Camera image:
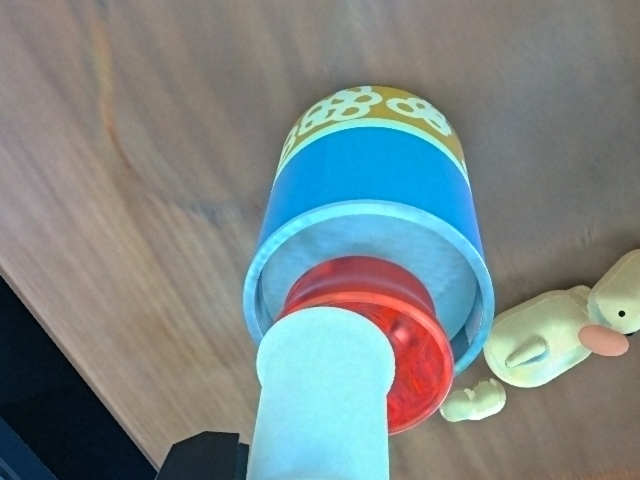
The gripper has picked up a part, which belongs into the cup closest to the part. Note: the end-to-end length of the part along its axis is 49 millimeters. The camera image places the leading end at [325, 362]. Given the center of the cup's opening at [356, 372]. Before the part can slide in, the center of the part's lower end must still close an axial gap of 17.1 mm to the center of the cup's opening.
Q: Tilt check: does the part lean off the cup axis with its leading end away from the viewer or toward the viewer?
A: Away
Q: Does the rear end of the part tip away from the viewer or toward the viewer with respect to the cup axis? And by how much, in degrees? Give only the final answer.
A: 4° toward
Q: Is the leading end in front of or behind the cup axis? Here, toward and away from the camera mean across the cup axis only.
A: In front
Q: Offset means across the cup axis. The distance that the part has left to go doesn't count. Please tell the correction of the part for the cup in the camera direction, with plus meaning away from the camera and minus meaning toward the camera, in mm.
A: +18 mm
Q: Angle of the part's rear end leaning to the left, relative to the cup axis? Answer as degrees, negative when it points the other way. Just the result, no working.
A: -1
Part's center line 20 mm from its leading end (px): [321, 428]
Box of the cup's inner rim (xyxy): [269, 303, 445, 433]
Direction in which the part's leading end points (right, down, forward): [0.05, -0.48, 0.88]
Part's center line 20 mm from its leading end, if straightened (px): [318, 434]
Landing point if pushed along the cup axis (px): [330, 312]
